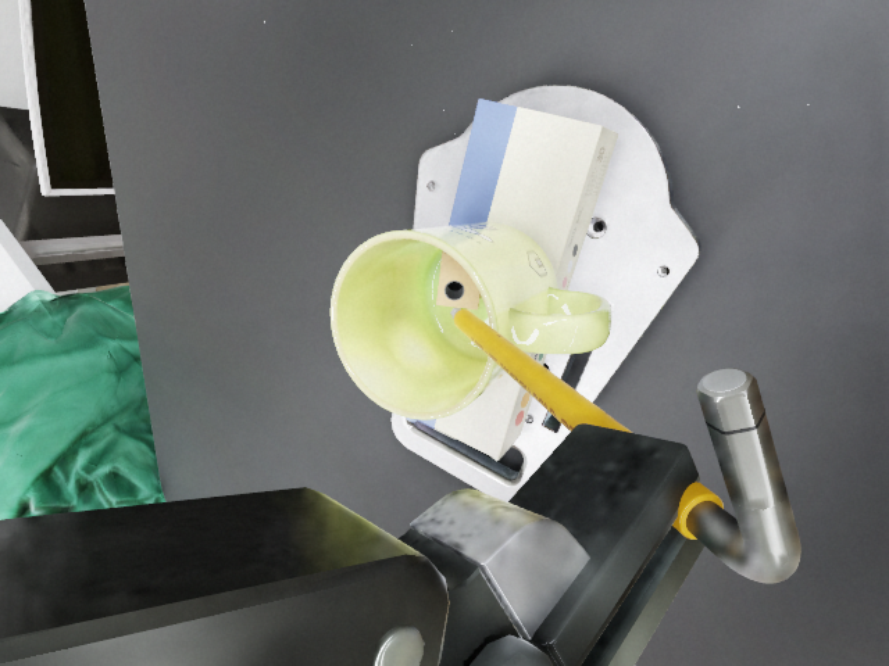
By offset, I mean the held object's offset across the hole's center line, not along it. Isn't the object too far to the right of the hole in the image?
Yes

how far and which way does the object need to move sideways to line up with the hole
1 mm left

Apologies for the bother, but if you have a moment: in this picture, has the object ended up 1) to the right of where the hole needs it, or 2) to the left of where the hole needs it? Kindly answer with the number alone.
1

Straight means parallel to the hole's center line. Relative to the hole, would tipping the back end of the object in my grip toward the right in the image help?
No

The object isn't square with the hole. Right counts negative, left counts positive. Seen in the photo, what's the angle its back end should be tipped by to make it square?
15°

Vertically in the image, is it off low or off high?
Low

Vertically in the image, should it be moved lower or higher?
Higher

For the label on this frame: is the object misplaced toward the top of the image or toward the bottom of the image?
Bottom
